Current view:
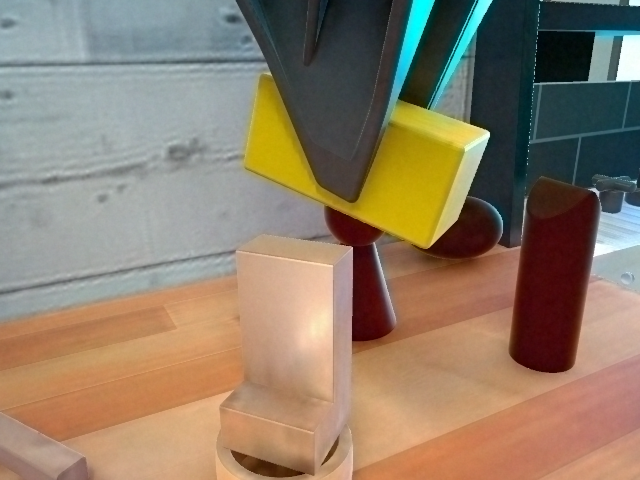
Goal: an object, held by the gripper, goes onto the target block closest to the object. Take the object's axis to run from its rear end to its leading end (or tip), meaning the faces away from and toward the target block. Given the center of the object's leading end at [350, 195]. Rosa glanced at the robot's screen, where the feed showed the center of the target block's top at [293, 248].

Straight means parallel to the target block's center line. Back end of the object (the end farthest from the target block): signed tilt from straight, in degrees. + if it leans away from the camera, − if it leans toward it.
-8°

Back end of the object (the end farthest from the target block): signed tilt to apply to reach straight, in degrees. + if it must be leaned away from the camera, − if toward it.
8°

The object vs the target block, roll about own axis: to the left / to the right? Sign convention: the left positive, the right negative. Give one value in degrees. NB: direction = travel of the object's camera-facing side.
+6

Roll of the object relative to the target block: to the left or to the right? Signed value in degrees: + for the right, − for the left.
-6

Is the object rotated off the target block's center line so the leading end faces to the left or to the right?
Left

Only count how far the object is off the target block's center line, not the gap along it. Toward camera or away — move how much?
13.6 mm toward the camera.

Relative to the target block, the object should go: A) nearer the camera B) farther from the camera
A

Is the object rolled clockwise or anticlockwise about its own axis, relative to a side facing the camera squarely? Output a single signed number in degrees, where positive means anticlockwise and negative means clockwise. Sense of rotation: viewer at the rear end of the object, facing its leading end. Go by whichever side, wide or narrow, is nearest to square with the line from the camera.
-21
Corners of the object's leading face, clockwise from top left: [240, 168], [292, 152], [457, 221], [426, 252]
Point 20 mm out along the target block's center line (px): [291, 178]
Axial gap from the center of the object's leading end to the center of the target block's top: 11.5 mm
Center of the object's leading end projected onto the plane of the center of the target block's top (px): [349, 232]
